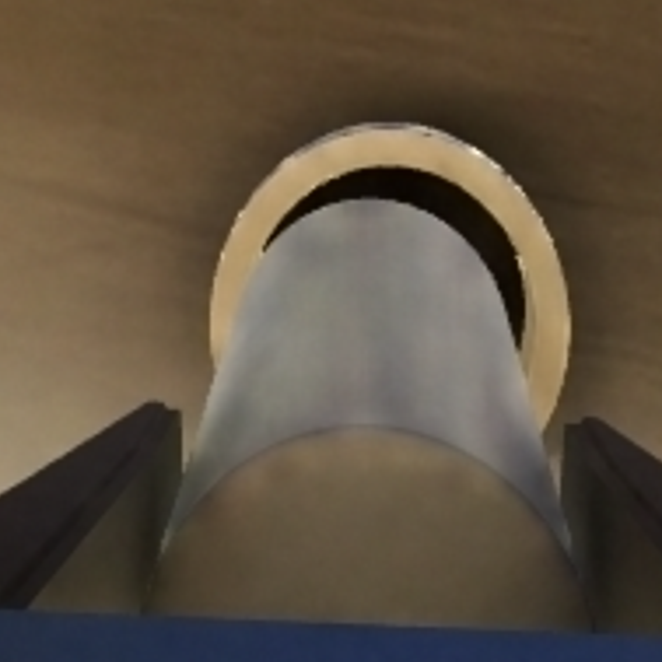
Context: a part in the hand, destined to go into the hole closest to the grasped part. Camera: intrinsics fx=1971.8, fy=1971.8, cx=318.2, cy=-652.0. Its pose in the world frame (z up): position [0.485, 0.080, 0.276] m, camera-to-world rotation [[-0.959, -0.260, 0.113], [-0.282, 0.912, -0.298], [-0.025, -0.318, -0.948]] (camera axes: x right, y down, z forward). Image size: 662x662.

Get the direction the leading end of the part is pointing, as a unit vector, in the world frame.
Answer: [0.02, -0.07, -1.00]
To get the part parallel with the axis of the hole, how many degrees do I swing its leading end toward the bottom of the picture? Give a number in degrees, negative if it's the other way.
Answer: 4
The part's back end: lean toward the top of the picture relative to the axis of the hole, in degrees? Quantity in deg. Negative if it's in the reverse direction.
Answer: -4
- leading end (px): (371, 346)
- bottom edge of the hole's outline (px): (391, 486)
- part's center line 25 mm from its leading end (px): (371, 411)
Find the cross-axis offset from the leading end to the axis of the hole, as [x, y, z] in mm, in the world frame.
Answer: [-1.9, -0.9, 0.0]
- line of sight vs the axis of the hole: 8°
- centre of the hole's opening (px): (389, 321)
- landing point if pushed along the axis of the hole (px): (371, 325)
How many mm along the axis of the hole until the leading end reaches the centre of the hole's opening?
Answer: Hard to tell from nearly end-on: probably 10 to 36 mm. A look from the side would settle it.
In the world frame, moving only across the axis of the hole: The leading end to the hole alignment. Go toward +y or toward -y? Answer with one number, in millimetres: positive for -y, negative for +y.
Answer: 0.9
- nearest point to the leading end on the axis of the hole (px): (390, 342)
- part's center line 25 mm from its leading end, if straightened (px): (371, 389)
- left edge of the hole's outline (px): (244, 321)
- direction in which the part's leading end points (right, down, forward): [0.03, 0.25, 0.97]
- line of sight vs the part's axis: 13°
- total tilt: 4°
